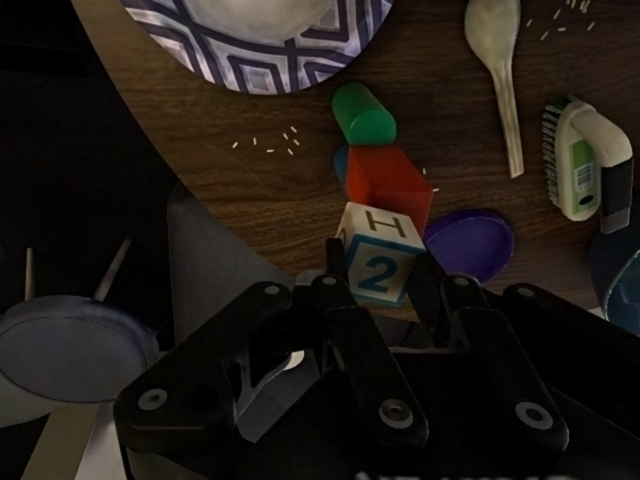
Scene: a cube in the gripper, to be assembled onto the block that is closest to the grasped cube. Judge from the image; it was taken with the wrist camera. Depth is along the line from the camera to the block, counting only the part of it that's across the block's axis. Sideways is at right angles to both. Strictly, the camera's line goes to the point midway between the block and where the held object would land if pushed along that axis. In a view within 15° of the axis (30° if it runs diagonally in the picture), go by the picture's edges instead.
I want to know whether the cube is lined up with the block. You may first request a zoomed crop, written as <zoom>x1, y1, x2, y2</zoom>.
<zoom>240, 90, 460, 310</zoom>
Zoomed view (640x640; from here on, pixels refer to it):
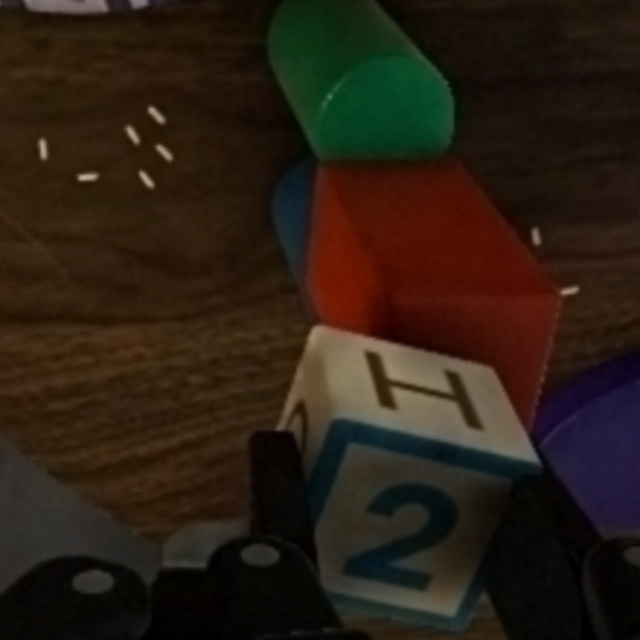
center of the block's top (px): (464, 374)
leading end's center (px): (373, 424)
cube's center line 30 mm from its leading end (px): (402, 532)
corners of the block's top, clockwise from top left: (390, 298), (567, 293), (530, 441), (368, 448)
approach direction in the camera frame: [-0.14, -0.58, 0.80]
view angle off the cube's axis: 31 deg
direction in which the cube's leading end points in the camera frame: [-0.03, -0.51, 0.86]
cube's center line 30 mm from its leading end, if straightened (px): (424, 547)
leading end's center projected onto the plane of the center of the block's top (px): (361, 397)

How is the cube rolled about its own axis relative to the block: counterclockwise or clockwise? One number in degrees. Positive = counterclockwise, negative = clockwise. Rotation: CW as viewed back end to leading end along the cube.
-13

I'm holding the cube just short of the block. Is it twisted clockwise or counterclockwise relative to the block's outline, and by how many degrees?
Clockwise, 13 degrees.

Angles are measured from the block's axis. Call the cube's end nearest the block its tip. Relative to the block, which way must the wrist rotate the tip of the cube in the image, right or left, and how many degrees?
Left, 3 degrees

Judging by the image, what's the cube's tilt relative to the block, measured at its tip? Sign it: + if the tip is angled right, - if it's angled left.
3°

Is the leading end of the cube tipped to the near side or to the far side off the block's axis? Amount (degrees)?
far side, 8 deg

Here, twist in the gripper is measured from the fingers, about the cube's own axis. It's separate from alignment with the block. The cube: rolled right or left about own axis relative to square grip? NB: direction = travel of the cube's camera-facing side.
right
